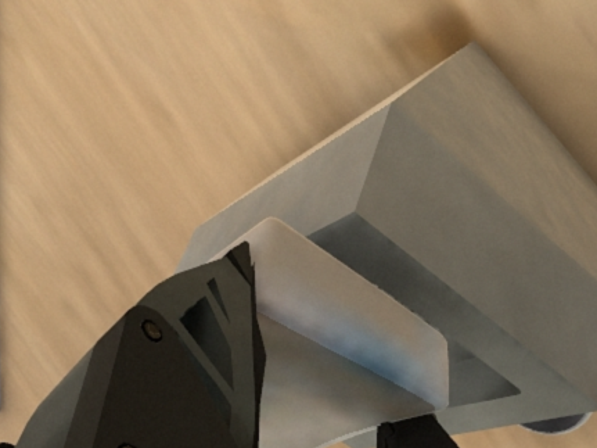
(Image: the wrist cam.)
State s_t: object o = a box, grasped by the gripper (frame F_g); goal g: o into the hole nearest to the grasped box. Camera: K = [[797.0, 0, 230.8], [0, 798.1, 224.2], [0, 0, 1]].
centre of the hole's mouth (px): [360, 363]
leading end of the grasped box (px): [272, 333]
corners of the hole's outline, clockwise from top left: [220, 338], [371, 275], [525, 393], [352, 428]
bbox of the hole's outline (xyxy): [220, 275, 525, 428]
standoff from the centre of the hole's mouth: 15.4 mm
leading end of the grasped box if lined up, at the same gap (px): [345, 414]
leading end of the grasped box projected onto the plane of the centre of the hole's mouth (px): [292, 281]
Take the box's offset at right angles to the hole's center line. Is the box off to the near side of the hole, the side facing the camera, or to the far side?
near
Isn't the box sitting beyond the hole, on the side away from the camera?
No
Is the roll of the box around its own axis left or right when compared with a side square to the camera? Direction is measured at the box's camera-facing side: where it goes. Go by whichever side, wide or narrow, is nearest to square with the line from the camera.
right
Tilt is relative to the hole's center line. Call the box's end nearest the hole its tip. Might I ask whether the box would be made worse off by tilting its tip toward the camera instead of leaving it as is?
No
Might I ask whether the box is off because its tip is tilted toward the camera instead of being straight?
No
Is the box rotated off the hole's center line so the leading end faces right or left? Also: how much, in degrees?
7° left
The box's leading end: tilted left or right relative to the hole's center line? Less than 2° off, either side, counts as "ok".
left
